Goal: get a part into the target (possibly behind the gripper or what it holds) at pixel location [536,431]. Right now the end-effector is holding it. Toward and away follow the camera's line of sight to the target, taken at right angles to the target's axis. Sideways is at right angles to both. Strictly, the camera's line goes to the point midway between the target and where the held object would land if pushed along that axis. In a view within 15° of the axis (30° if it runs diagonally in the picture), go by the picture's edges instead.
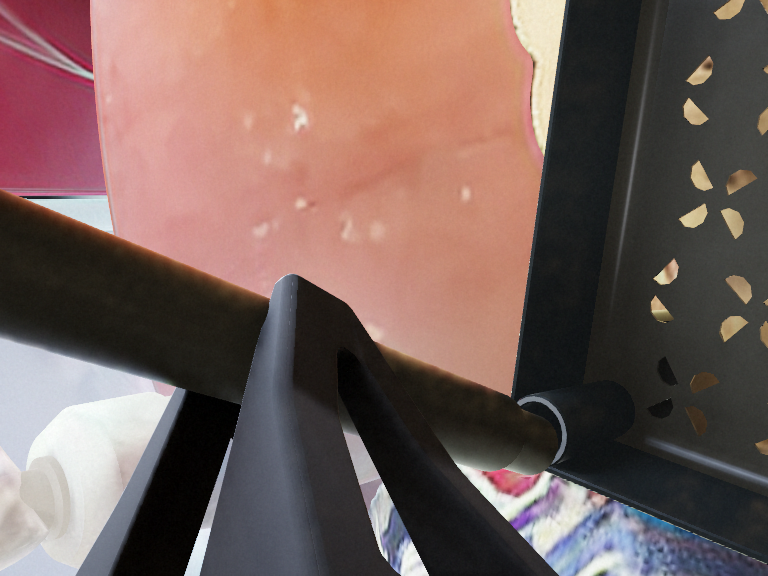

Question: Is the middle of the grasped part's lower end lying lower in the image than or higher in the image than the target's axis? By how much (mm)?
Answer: lower, 2.8 mm
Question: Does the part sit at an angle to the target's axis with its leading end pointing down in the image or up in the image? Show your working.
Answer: Leading end at (532, 445)
50 mm back along its center line: (399, 400)
If it were straight, that would be at (376, 496)
The difference has a component of 83.3 px up in the image
At about 5.46 px/mm, that's 83.3 / 5.46 = 15.3 mm
Its back end leans asin(15.3 / 50) = 18° that way, so its leading end points down in the image
Answer: down
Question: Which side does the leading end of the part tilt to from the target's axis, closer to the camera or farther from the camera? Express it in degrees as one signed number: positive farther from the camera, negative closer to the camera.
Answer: 12
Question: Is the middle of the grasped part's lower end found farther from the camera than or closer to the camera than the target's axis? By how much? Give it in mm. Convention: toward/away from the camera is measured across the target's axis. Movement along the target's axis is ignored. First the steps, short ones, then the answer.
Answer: Leading end at (532, 445), target at (536, 431)
Gap along the axis ≈ 13.4 mm
Pushed straight in, it lands at (564, 434)
Its miss has a component of 25.6 px closer to the camera
Scale that way ≈ 3.39 px/mm
Offset = 25.6 / 3.39 = 7.6 mm
Answer: closer, 7.6 mm
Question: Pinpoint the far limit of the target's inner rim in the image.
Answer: (514, 438)
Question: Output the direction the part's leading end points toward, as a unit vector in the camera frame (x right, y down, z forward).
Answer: [0.61, 0.30, 0.73]
